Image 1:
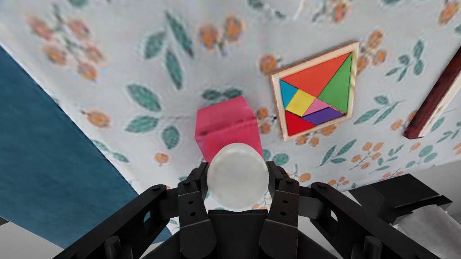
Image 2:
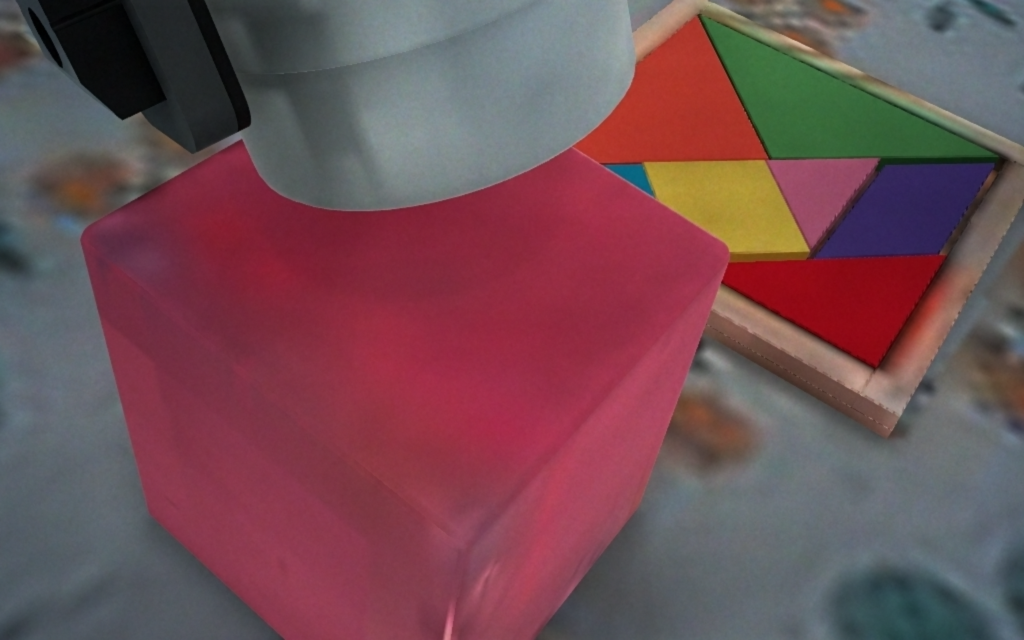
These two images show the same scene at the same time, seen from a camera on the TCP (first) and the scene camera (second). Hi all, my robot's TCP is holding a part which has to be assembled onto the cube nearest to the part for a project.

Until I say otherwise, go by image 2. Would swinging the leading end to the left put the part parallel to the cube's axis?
yes

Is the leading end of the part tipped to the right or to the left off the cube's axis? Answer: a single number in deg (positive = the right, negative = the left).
21.6

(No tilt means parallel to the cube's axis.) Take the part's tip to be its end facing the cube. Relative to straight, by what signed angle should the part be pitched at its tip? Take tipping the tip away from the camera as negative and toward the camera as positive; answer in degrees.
-12.7°
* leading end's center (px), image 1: [237, 166]
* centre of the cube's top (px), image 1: [233, 152]
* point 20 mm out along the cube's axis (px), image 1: [236, 164]
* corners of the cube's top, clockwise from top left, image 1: [193, 136], [256, 117], [266, 165], [214, 180]
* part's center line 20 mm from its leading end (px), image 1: [237, 175]
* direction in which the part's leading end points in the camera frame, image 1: [0.04, -0.16, 0.99]
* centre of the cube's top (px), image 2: [428, 240]
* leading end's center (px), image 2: [444, 107]
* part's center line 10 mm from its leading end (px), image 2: [421, 34]
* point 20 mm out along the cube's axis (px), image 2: [439, 130]
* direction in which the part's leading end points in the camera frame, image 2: [0.25, 0.79, 0.56]
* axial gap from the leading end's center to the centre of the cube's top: 23.7 mm
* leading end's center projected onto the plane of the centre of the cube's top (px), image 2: [431, 240]
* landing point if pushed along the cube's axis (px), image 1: [233, 152]

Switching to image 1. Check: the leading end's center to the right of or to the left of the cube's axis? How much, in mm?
right, 0.3 mm
